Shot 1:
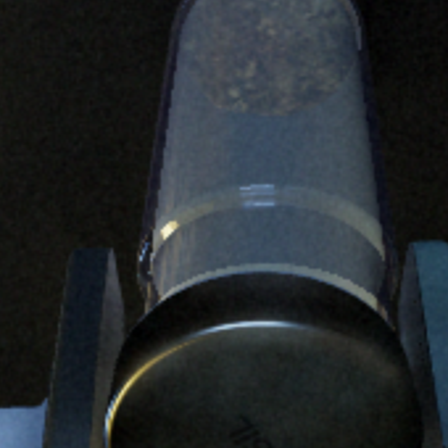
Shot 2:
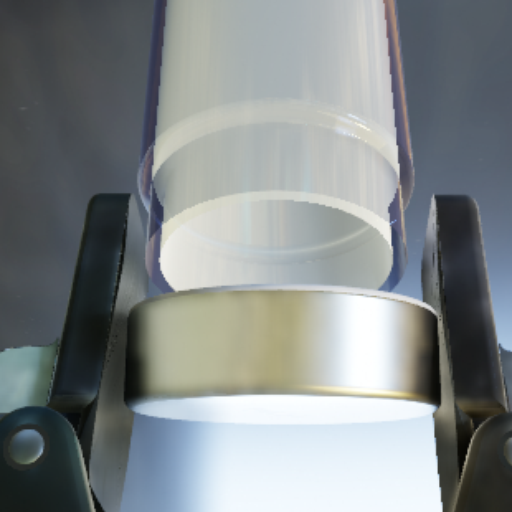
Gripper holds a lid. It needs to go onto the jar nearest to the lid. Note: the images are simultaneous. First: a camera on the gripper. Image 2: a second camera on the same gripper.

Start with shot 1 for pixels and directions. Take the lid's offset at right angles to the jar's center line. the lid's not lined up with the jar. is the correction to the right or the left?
to the right
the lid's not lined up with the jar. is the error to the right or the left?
to the left
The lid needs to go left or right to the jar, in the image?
Right
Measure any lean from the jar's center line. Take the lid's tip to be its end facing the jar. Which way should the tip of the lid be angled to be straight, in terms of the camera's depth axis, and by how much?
Toward the camera, 17°
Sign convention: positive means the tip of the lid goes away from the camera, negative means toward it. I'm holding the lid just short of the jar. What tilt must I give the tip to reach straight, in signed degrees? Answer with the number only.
-17
